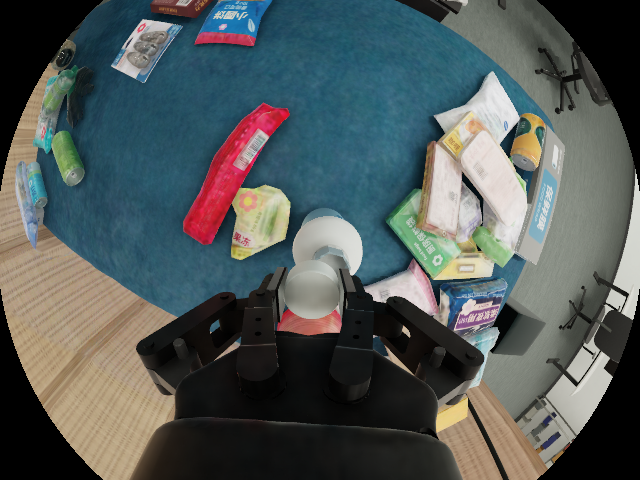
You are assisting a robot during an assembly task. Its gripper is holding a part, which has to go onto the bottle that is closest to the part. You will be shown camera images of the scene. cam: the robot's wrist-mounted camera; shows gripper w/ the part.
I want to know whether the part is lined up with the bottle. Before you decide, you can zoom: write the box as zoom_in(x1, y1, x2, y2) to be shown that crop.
zoom_in(250, 210, 400, 360)
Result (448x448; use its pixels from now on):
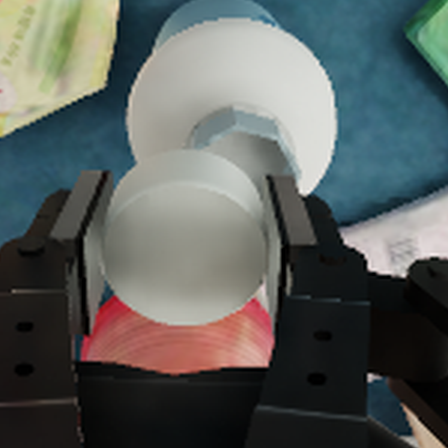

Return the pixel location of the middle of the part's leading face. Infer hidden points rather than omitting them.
(185, 222)

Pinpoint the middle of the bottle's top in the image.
(242, 181)

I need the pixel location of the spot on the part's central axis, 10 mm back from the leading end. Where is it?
(185, 243)

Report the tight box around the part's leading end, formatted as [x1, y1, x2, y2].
[108, 150, 263, 287]

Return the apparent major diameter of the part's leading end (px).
156

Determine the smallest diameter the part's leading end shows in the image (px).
137

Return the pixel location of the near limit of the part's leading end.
(179, 149)

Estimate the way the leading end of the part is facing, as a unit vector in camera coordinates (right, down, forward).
[-0.02, -0.28, 0.96]

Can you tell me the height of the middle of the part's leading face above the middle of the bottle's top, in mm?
19.0

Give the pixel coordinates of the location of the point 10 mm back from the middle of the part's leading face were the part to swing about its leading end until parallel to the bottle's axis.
(185, 242)

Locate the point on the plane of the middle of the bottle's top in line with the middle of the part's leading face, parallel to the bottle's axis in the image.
(186, 189)

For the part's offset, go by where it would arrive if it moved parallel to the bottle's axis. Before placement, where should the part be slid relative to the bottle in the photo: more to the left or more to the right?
It should be slid more to the right.

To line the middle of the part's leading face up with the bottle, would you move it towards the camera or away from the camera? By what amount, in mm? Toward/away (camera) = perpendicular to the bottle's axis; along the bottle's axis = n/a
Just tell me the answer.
1.2 mm towards

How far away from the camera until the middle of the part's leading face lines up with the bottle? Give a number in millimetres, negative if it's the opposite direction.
-1.2

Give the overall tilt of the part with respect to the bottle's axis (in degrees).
1
